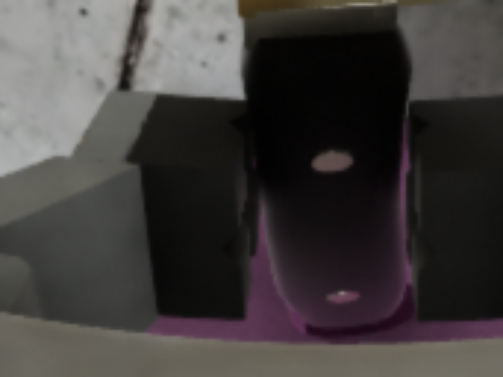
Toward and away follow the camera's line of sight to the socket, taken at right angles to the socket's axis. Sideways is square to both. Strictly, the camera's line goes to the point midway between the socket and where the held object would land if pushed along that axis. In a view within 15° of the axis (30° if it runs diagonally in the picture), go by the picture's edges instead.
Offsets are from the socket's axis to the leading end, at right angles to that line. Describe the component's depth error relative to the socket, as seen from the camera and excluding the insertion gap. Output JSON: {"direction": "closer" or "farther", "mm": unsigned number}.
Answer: {"direction": "closer", "mm": 1.6}

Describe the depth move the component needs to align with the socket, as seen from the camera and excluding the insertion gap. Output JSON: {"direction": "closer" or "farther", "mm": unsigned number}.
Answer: {"direction": "farther", "mm": 1.6}

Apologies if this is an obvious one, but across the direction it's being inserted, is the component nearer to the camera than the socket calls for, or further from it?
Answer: nearer

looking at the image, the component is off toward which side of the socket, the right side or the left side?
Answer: the left side

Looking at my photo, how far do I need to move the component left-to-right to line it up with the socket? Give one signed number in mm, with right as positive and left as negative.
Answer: +1.7 mm

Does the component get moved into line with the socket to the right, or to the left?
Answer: right

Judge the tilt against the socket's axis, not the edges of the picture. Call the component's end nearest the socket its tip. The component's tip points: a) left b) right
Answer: a
